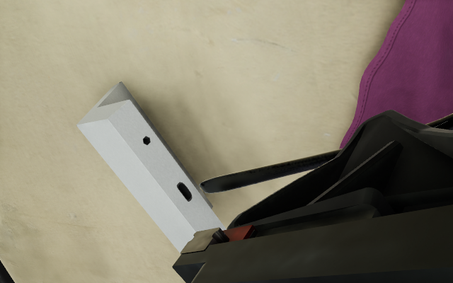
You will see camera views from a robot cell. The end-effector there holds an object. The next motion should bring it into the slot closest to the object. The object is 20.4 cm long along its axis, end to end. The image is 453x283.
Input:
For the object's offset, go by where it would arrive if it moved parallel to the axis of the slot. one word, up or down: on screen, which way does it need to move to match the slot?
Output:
down

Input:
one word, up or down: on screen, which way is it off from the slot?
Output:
up

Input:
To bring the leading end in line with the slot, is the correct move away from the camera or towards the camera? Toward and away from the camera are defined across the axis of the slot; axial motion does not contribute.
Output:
towards

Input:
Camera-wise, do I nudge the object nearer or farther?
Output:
nearer

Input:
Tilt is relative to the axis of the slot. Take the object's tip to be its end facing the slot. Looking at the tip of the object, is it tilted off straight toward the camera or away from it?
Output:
Away

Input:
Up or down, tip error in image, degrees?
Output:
Down 9.4°

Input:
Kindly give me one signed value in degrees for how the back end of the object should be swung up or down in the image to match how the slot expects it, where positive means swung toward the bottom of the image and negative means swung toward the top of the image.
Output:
+9.4°
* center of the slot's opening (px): (185, 191)
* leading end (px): (201, 188)
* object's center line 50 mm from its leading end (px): (263, 172)
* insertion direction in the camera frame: [-0.62, 0.05, 0.79]
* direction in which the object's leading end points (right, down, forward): [-0.59, 0.21, 0.78]
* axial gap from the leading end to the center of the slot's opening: 4.3 mm
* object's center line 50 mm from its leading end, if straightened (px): (266, 191)
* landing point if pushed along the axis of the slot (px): (196, 188)
